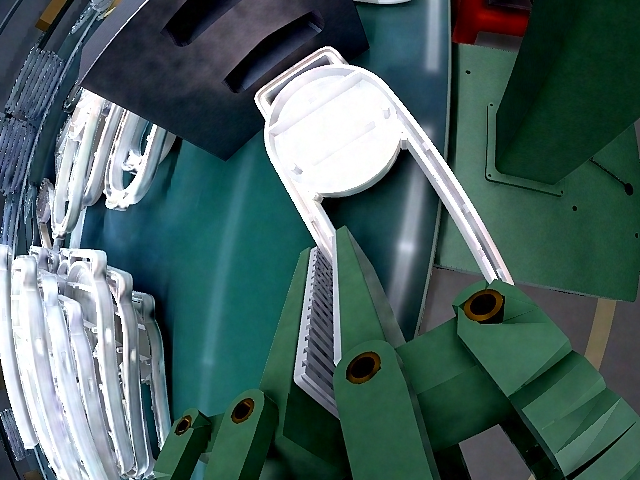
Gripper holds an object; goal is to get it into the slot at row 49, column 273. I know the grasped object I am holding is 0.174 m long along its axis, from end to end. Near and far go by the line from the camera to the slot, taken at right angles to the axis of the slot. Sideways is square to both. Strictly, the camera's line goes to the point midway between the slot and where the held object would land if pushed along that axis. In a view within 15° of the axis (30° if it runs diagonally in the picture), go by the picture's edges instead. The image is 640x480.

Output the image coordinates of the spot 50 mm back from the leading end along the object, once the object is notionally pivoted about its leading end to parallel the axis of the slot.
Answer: (348, 133)

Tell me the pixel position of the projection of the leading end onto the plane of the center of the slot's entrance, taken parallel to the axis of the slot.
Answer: (286, 66)

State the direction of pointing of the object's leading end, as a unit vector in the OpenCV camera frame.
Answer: [-0.48, -0.86, 0.16]

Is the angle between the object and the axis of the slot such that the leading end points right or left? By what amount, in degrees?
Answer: right, 5.8°

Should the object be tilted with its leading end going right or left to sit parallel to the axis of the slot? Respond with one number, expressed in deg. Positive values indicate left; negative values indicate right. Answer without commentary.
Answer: 5.8

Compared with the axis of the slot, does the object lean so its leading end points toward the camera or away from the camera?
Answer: toward

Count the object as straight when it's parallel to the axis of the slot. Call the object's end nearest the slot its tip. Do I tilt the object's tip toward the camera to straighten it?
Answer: No.

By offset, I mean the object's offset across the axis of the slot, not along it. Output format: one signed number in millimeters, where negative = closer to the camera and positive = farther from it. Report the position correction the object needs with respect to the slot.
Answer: -15.4

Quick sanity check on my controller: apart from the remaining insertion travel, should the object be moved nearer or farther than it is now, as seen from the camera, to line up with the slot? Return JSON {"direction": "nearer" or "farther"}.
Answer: {"direction": "nearer"}

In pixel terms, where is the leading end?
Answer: (293, 73)

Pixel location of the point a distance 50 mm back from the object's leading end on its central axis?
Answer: (342, 143)
